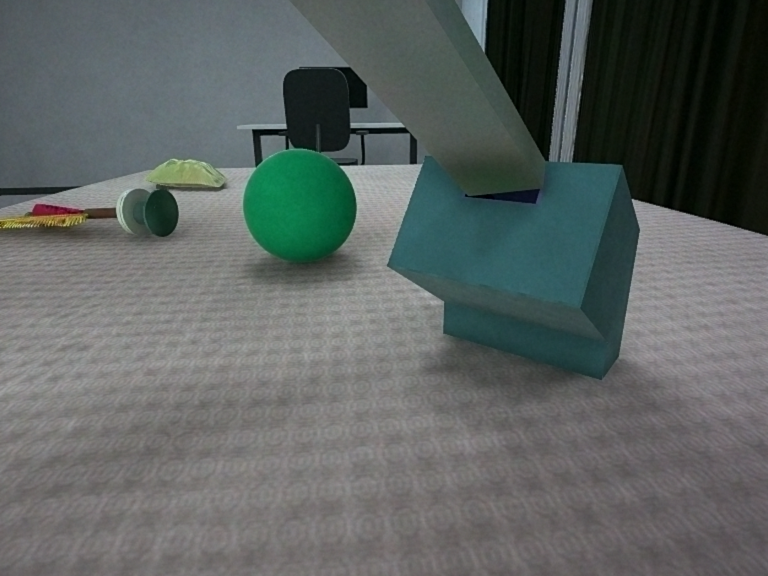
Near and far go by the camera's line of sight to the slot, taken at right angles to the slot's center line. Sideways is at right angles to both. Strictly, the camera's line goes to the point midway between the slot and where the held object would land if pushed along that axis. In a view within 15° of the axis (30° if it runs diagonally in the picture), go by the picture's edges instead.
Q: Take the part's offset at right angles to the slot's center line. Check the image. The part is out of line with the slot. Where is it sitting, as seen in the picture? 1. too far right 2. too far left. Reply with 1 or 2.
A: 1
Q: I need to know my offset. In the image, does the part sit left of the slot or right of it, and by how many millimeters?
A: Right of it, 1.8 mm
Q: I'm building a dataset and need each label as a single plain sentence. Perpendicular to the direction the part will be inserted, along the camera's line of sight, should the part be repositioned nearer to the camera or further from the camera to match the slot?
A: It should be repositioned further from the camera.
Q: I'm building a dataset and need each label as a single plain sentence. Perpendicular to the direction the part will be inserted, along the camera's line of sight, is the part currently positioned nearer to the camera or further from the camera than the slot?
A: It is positioned nearer to the camera.
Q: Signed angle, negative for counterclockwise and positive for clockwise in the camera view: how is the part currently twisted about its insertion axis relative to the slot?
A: -11°
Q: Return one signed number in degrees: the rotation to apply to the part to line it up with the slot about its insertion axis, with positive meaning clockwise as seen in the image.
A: 11
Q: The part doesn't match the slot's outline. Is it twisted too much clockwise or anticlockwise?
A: anticlockwise
